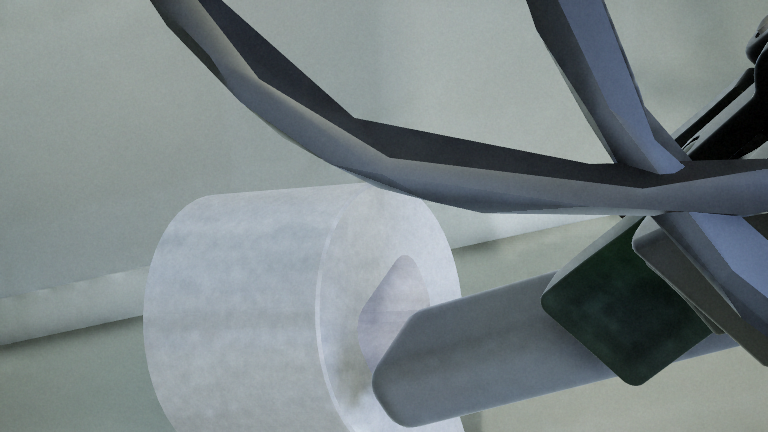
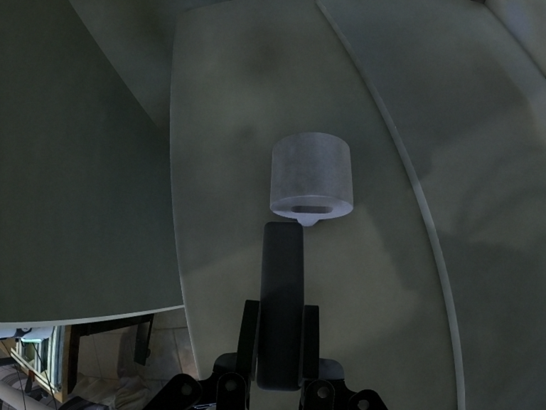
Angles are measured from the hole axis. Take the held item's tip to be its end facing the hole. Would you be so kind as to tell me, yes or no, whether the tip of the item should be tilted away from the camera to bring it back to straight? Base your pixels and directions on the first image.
No
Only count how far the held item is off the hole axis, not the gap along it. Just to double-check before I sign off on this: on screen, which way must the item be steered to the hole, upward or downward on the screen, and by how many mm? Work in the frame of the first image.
Upward, 10.0 mm
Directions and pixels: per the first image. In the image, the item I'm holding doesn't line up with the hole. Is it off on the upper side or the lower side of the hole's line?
lower
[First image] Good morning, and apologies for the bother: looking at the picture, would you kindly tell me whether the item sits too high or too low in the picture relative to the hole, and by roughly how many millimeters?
Too low, by 10.0 mm
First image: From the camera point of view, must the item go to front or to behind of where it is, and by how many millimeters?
To behind, 13.9 mm
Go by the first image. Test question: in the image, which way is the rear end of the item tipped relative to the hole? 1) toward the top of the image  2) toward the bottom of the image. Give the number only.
1
